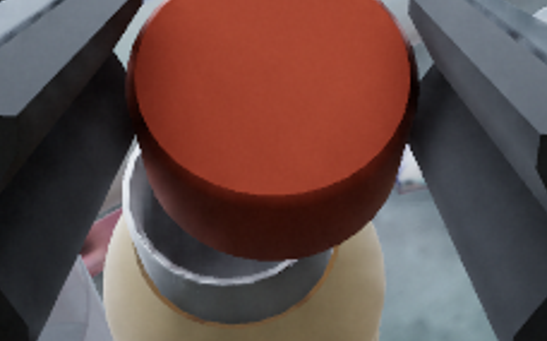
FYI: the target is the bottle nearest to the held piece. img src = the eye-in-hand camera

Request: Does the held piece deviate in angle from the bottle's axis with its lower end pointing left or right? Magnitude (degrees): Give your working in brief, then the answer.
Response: Lower end at x=272, y=138
20 mm back along its center line: x=273, y=69
If it were straight, that would be at x=270, y=68
The difference has a component of 2.9 px right
At about 7.42 px/mm, that's 2.9 / 7.42 = 0.4 mm
Its rear end leans asin(0.4 / 20) = 1° that way, so its lower end points left
So: 1 deg left
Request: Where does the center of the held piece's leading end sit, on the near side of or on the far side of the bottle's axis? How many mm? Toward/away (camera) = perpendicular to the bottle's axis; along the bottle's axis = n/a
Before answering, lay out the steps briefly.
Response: Lower end at x=272, y=138, bottle at x=230, y=186
Gap along the axis ≈ 12.1 mm
Pushed straight on, it lands at x=274, y=172
Its miss has a component of 9.3 px to the far side
Scale that way ≈ 5.44 px/mm
Offset = 9.3 / 5.44 = 1.7 mm
So: 1.7 mm to the far side
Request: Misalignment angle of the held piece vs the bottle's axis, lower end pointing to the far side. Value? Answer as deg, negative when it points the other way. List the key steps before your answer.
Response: Lower end at x=272, y=138
20 mm back along its center line: x=273, y=69
If it were straight, that would be at x=270, y=68
The difference has a component of 1.6 px to the near side
At about 6.27 px/mm, that's 1.6 / 6.27 = 0.3 mm
Its rear end leans asin(0.3 / 20) = 1° that way, so its lower end points to the far side
So: 1
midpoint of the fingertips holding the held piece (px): x=275, y=55
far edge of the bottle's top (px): x=223, y=93
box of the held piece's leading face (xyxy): [143, 31, 401, 260]
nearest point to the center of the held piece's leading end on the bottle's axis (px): x=226, y=152
